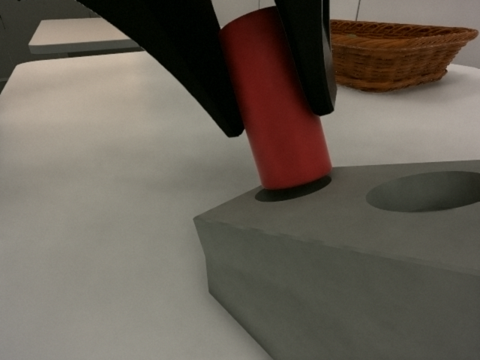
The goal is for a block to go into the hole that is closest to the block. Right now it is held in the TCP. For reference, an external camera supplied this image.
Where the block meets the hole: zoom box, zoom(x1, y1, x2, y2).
zoom(130, 10, 390, 270)
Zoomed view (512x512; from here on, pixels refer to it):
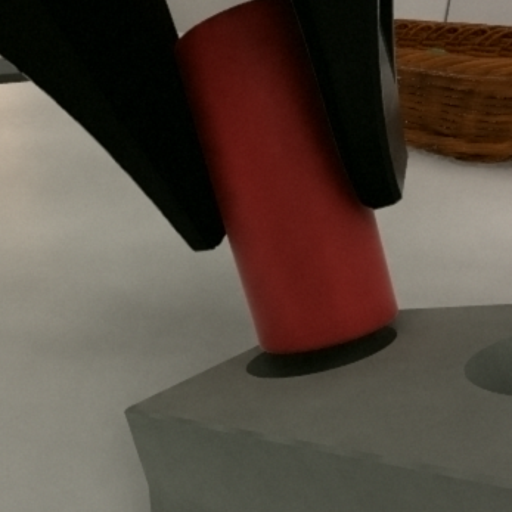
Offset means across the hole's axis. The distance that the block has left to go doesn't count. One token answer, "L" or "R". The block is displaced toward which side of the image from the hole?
R
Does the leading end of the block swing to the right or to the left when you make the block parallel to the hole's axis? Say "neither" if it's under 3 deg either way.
neither
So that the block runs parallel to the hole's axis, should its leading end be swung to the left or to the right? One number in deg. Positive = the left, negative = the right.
1
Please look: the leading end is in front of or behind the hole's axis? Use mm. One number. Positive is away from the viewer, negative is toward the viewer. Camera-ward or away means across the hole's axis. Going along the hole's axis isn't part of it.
6.1
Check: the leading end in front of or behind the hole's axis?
behind
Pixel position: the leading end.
(327,329)
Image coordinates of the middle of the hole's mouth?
(319,349)
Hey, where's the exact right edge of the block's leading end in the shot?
(398,310)
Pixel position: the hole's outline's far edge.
(316,332)
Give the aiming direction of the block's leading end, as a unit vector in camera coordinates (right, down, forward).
[0.29, 0.94, 0.19]
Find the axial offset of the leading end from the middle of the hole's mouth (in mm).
2.0
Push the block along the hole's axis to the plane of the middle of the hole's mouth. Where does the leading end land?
(330,338)
